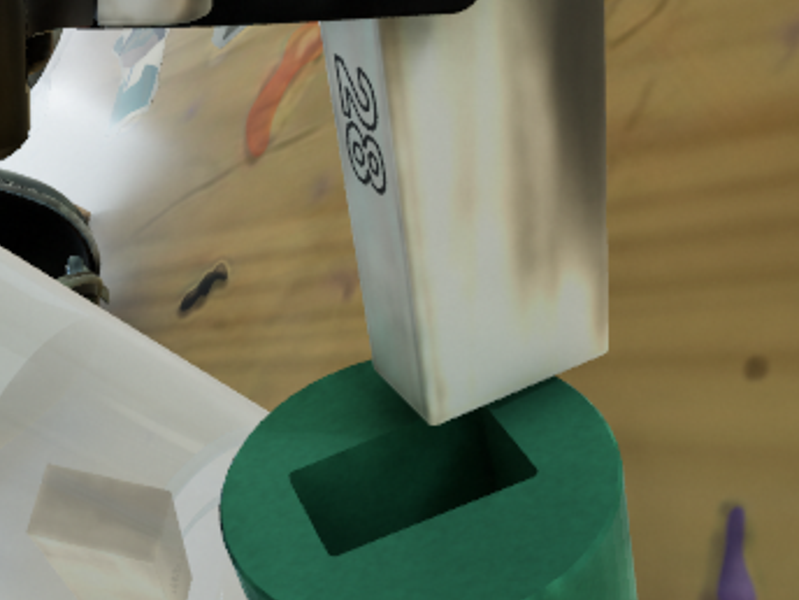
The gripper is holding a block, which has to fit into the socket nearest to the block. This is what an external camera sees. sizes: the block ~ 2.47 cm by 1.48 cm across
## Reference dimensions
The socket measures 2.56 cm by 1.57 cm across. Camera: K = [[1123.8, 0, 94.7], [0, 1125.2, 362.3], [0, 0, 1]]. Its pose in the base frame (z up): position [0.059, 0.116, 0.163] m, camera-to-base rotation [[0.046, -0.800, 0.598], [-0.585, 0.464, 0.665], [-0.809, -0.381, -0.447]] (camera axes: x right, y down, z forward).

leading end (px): (487, 362)
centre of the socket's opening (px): (406, 474)
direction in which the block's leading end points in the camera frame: [0.26, 0.79, 0.55]
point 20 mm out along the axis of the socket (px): (373, 345)
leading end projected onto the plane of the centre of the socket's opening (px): (489, 370)
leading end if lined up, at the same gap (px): (404, 466)

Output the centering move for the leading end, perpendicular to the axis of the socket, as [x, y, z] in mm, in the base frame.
[-15.6, 7.4, 9.6]

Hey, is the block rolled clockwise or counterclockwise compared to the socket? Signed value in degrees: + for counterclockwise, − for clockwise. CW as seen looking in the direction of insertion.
6.5

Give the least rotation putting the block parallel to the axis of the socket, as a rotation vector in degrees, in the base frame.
[-4, -3, 0]

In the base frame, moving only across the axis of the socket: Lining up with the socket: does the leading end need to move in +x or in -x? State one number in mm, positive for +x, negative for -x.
-16

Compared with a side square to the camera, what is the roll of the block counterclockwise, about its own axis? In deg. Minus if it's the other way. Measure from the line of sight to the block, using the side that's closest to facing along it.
30.0

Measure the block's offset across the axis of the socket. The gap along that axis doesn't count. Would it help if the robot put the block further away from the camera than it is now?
No

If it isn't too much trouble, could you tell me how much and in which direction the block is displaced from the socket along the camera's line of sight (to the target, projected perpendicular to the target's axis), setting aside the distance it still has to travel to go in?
16 mm away from the camera

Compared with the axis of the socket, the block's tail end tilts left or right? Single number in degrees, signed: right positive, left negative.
4.5

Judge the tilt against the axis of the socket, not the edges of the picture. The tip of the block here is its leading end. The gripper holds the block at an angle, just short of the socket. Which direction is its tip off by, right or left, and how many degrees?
Left, 4.5 degrees

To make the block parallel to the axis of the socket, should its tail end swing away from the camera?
no

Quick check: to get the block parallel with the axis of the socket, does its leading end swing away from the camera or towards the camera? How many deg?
away, 2.1 degrees
